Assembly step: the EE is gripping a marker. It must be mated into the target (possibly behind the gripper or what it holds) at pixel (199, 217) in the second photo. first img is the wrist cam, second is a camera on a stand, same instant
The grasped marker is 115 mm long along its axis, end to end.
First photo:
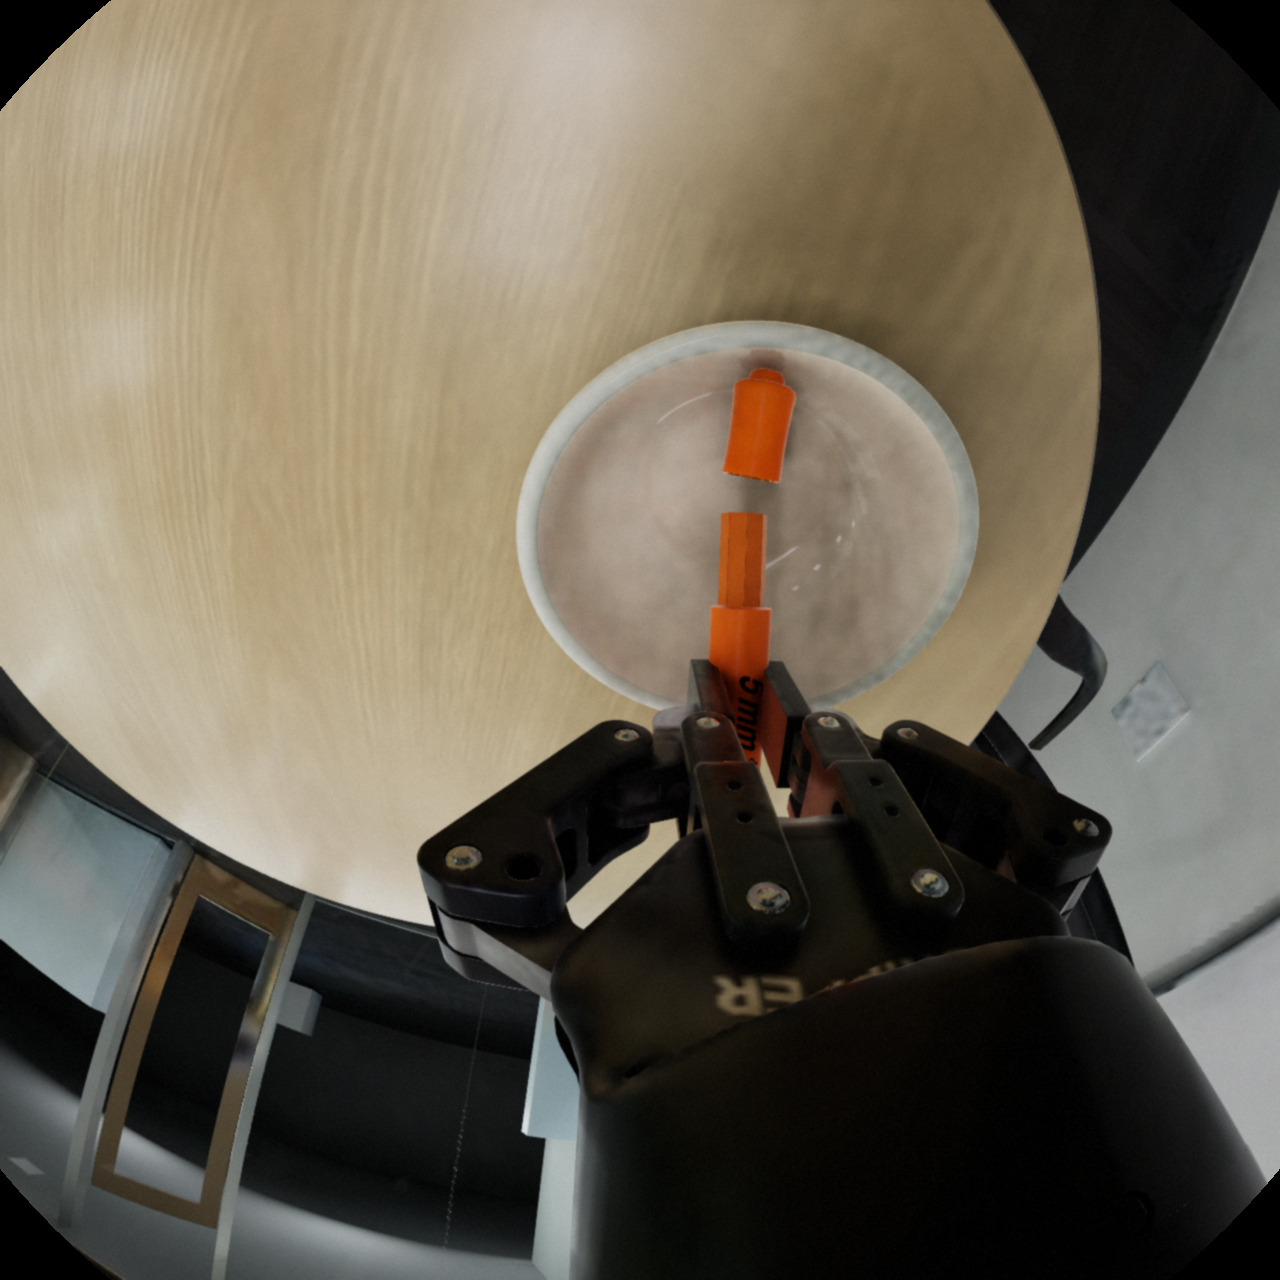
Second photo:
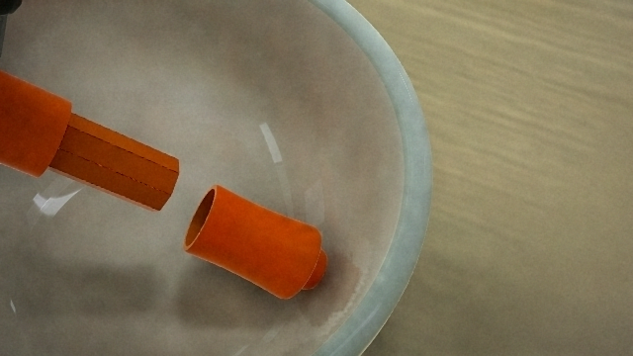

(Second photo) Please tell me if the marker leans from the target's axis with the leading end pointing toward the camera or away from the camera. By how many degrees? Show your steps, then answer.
If it were straight, the marker would be seen about 82° from end-on
It's seen about 71° from end-on
Its back end leans 82 - 71 = 11° toward the camera, so its leading end points away from the camera
=> Away, 11 degrees
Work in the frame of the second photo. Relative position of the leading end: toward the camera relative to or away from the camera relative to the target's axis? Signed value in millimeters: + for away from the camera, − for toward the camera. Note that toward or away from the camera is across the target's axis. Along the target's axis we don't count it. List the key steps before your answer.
The second photo: leading end at (165, 185), target at (199, 217)
The first photo: leading end at (744, 514), target at (750, 477)
Let g be the gap along the axis, d the offset away from the second photo's camera, and s the offset downward in the second photo
s ≈ -3.3 mm
In the second photo it looks 10.2 mm out along the axis: 0.98 g + 0.19 d = 10.2
In the first photo it looks 0.0 mm across the axis (right is positive): -0.63 d + 0.77 s = 0.0
Solving: g = 11.2 mm, d = -4.0 mm
=> -4.0
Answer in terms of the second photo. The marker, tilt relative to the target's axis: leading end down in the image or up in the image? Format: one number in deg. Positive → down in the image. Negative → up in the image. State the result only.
-2
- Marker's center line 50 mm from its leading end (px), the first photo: (736, 684)
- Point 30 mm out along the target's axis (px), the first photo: (733, 574)
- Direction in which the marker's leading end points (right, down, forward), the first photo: [0.03, -0.99, -0.14]
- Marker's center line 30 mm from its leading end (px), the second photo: (39, 133)
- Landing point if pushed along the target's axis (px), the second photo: (209, 206)
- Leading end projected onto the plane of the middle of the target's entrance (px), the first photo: (750, 476)
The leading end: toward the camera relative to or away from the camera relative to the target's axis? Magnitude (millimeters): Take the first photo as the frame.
Toward, 5.2 mm
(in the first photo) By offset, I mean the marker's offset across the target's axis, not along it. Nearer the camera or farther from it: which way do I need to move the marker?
Farther from it.
